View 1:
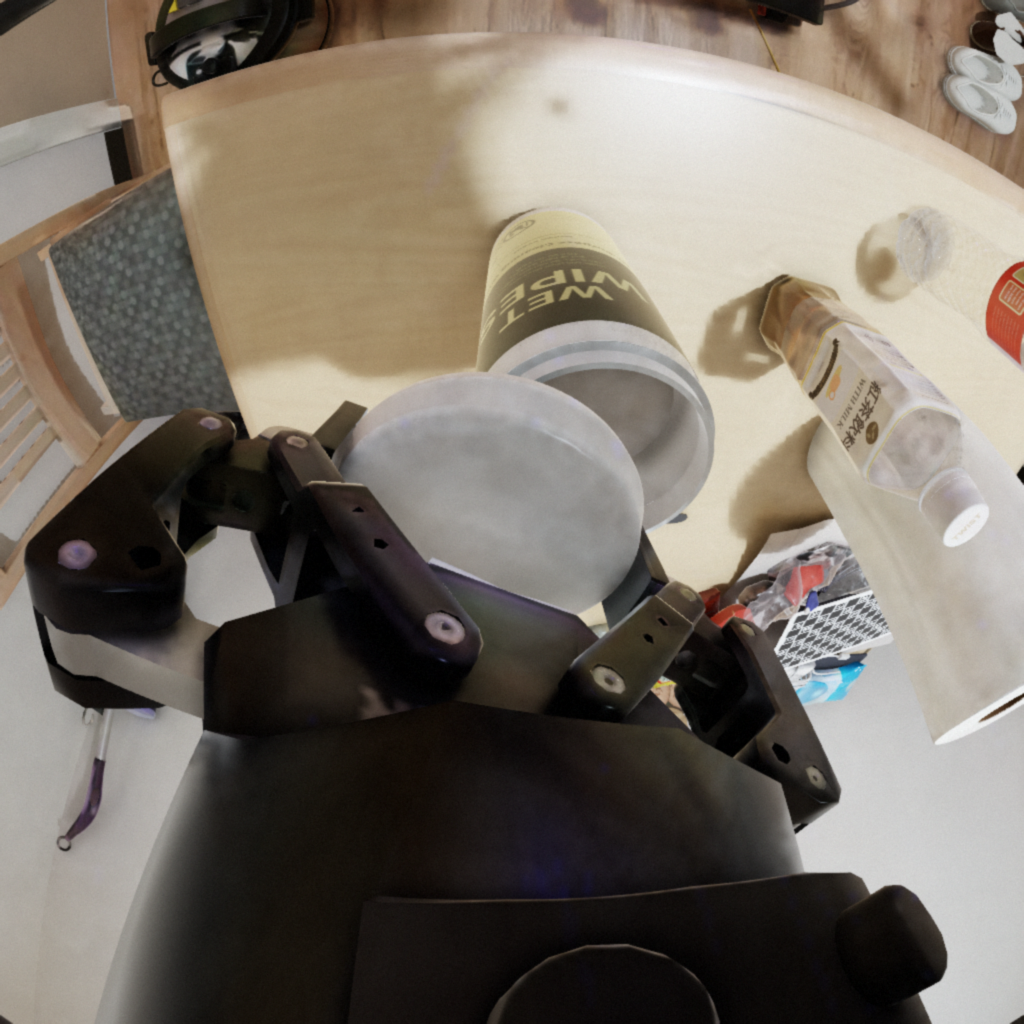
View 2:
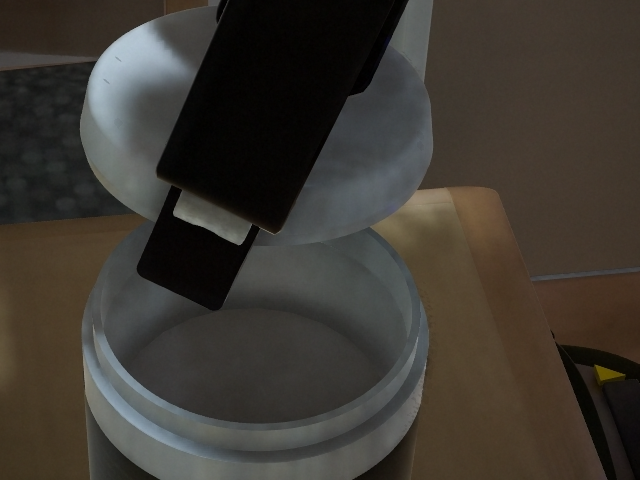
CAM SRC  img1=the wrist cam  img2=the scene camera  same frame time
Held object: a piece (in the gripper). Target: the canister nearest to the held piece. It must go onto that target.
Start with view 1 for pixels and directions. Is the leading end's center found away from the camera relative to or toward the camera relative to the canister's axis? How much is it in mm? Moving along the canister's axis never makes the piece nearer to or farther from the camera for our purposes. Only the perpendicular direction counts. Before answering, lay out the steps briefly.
View 1: leading end at (488, 505), canister at (598, 469)
View 2: leading end at (257, 139), canister at (257, 301)
Let g be the gap along the axis, d the offset away from view 1's camera, and s the offset to the right in view 1
s ≈ -33.3 mm
In view 1 it looks 4.5 mm out along the axis: 0.67 g + 0.73 d + 0.11 s = 4.5
In view 2 it looks -1.1 mm across the axis (right is positive): -0.96 d + 0.27 s = -1.1
Solving: g = 21.1 mm, d = -8.2 mm
So: Toward, 8.2 mm
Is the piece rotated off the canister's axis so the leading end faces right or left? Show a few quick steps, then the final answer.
Leading end at (488, 505)
10 mm back along its center line: (483, 530)
If it were straight, that would be at (487, 531)
The difference has a component of 3.1 px left
At about 3.72 px/mm, that's 3.1 / 3.72 = 0.8 mm
Its back end leans asin(0.8 / 10) = 5° that way, so its leading end points right
So: Right
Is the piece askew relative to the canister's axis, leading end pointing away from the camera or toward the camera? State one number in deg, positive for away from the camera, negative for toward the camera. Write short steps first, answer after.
Leading end at (488, 505)
10 mm back along its center line: (483, 530)
If it were straight, that would be at (487, 531)
The difference has a component of 1.5 px toward the camera
At about 2.53 px/mm, that's 1.5 / 2.53 = 0.6 mm
Its back end leans asin(0.6 / 10) = 3° that way, so its leading end points away from the camera
So: 3
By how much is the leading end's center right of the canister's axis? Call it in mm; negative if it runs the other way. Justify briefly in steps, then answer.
Leading end at (488, 505), canister at (598, 469)
Gap along the axis ≈ 21.2 mm
Pushed straight on, it lands at (491, 456)
Its miss has a component of 105.9 px left
Scale that way ≈ 3.18 px/mm
Offset = 105.9 / 3.18 = 33.3 mm
So: -33.3
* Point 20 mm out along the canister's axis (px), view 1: (605, 515)
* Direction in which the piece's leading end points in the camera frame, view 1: [0.10, -0.68, 0.72]
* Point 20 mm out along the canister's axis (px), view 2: (258, 239)
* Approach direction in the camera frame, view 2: [-0.05, 0.73, 0.68]
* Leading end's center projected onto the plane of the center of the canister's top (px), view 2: (255, 204)
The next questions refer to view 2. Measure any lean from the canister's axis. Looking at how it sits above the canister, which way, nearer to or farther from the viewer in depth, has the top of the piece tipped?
Away from the viewer
